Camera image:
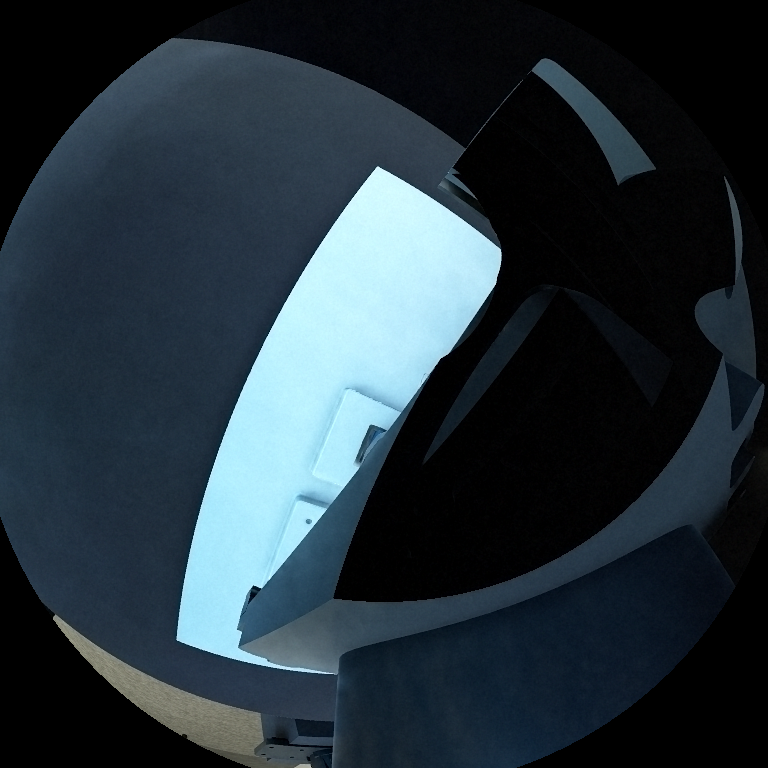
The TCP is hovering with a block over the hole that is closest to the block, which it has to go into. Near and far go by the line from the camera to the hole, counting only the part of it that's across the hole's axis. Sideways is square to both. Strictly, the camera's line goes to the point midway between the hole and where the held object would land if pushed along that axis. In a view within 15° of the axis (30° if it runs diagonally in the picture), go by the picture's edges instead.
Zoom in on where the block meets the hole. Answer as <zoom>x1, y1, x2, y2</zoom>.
<zoom>310, 410, 410, 510</zoom>
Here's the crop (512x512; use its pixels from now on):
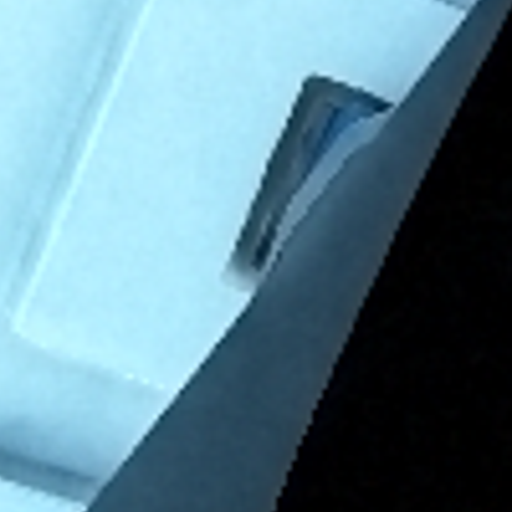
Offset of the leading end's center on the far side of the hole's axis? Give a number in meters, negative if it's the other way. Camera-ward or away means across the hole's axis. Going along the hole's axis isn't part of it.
0.0005
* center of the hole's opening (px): (314, 195)
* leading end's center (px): (323, 199)
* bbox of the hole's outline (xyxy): [248, 98, 379, 290]
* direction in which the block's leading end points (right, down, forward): [-0.27, 0.05, 0.96]
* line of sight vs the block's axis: 17 degrees
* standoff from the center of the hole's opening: 0.0015 m
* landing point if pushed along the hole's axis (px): (318, 197)
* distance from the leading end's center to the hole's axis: 0.0005 m
